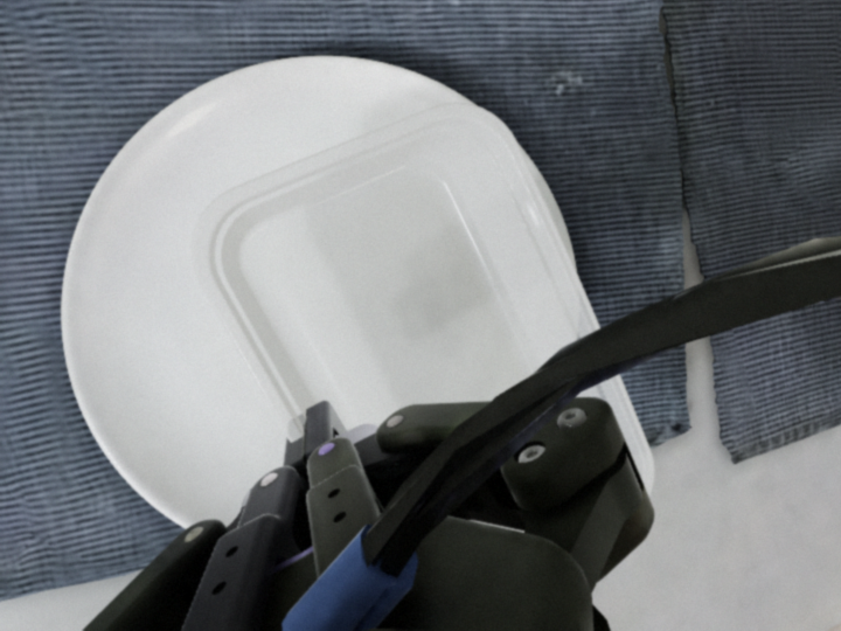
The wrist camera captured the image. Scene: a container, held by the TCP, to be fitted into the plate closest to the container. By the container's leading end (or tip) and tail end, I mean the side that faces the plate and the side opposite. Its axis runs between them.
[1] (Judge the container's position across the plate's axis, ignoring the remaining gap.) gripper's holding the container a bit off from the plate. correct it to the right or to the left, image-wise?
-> to the left

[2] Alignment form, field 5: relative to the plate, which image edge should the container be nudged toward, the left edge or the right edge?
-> Left edge

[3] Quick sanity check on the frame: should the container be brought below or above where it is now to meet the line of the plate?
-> Above
